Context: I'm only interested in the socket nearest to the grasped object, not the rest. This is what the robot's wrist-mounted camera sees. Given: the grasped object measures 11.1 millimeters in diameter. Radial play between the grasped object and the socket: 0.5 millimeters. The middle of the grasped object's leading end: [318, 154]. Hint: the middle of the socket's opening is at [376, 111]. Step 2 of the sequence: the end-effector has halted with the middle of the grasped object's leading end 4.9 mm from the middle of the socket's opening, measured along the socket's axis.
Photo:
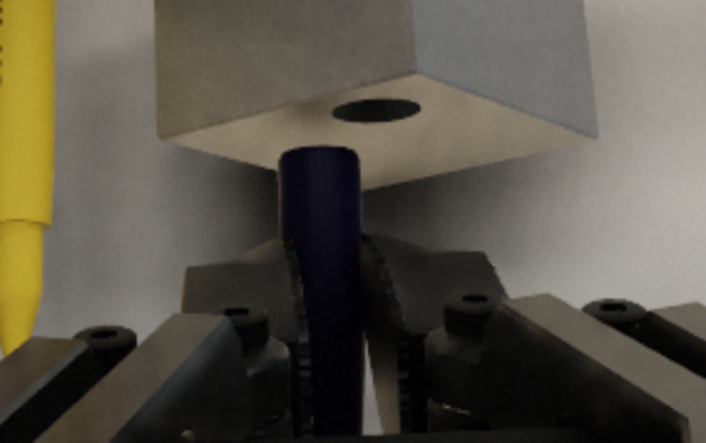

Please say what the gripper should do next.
Move the grasped object 8.2 mm right and 2.5 mm closer to the camera. Then slide it straight in.
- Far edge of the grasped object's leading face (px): [319, 163]
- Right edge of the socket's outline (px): [421, 108]
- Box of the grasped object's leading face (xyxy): [277, 144, 359, 163]
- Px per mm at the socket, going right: 7.4
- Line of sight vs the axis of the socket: 74°
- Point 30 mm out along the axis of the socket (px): [391, 337]
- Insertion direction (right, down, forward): [-0.04, -0.93, 0.37]
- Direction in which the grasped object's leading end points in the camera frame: [-0.03, -0.94, 0.35]
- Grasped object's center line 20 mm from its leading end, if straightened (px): [326, 303]
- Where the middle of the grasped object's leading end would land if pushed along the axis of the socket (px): [316, 119]
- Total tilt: 1°
